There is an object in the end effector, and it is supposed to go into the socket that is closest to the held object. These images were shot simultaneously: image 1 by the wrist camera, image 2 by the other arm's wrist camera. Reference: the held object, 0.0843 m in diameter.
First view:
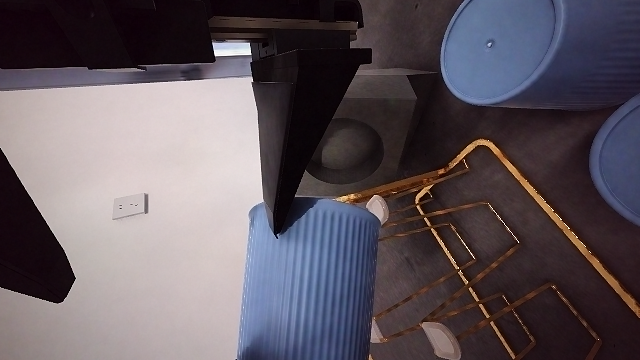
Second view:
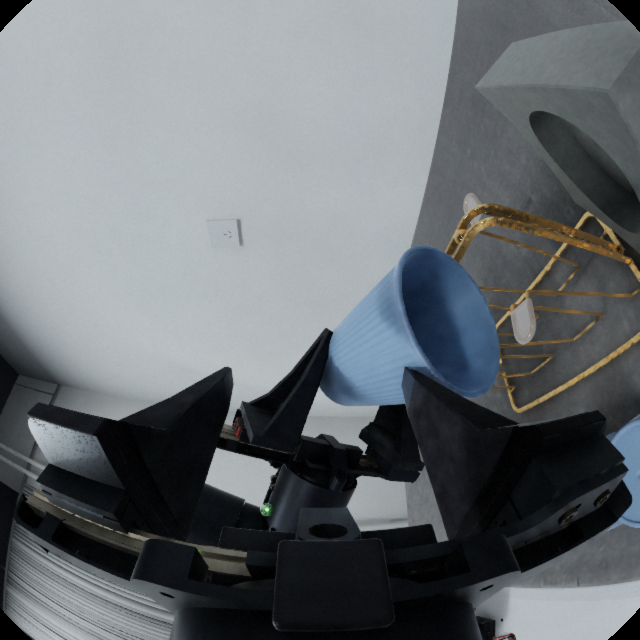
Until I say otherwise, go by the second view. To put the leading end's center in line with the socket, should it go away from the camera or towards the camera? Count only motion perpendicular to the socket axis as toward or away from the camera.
away
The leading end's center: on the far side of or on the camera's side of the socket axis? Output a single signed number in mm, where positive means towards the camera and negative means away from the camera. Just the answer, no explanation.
37.6
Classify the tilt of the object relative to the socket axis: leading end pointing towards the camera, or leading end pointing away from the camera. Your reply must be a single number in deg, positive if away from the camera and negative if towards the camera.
-12
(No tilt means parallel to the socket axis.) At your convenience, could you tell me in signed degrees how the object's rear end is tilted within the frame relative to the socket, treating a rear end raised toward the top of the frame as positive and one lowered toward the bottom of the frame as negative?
+11°
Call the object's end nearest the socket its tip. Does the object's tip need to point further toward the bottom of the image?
No
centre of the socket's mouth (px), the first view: (340, 155)
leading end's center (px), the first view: (314, 223)
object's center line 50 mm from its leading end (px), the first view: (307, 310)
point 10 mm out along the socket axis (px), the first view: (340, 161)
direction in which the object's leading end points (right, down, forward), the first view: [0.08, -0.88, 0.47]
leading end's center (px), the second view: (458, 315)
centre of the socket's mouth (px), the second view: (587, 171)
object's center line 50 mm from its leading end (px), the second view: (395, 347)
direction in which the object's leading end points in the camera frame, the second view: [0.47, -0.38, -0.80]
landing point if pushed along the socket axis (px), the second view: (608, 162)
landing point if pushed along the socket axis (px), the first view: (322, 128)
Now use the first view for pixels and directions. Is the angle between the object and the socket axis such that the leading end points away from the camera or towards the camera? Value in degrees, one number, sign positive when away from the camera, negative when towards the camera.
-16
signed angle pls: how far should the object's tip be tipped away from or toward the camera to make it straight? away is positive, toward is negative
+16°
